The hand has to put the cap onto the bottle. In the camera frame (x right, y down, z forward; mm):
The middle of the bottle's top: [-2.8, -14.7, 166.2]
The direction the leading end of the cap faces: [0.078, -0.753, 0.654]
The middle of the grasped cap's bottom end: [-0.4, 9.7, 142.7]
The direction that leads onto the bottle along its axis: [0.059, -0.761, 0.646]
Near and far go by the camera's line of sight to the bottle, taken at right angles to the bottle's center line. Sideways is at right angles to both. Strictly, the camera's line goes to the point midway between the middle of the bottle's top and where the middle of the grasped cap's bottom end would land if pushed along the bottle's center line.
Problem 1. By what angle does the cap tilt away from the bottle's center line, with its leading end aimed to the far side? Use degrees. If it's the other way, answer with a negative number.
+0.6
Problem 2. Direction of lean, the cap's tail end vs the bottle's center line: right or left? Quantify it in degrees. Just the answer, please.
1.1° left
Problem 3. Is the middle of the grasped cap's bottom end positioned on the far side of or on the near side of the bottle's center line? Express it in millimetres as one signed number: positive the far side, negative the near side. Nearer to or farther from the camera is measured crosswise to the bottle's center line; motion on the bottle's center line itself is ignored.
-2.4
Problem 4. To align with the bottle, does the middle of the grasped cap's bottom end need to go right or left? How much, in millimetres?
4.2 mm left
